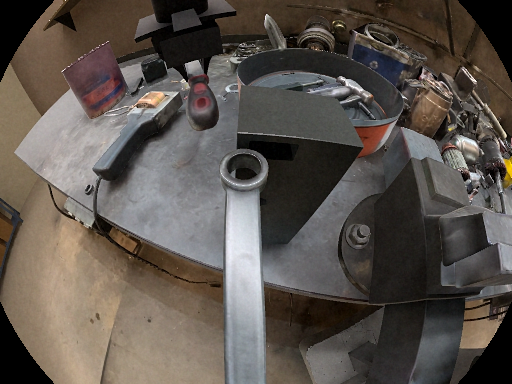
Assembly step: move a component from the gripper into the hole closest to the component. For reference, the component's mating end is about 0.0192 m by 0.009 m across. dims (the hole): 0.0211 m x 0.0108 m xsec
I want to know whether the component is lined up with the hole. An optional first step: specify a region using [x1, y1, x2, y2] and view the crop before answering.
[130, 80, 390, 340]
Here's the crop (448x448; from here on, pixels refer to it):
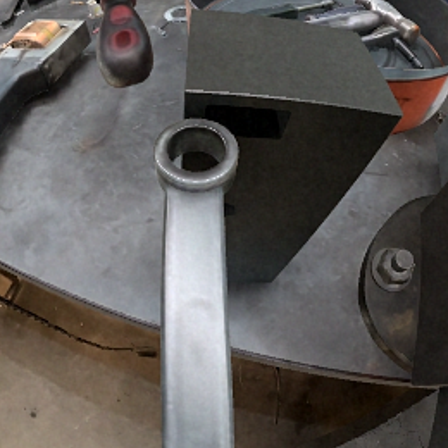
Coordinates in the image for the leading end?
(196, 129)
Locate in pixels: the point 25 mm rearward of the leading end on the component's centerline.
(194, 217)
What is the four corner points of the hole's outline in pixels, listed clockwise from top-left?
(206, 104), (291, 111), (280, 139), (202, 134)
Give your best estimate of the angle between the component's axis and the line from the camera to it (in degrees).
46.4
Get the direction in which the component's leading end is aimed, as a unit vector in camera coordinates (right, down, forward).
[-0.02, -0.84, 0.54]
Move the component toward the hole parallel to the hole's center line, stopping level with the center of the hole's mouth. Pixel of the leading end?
(196, 126)
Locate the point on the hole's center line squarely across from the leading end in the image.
(246, 126)
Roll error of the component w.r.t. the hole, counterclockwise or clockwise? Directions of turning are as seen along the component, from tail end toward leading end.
counterclockwise
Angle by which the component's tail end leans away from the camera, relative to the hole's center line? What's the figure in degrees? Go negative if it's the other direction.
-0.7
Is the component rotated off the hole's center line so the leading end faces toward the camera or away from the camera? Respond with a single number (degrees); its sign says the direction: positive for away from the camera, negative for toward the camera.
0.7
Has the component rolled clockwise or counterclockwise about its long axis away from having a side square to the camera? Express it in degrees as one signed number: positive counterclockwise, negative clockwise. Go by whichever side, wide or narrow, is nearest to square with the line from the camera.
0.7
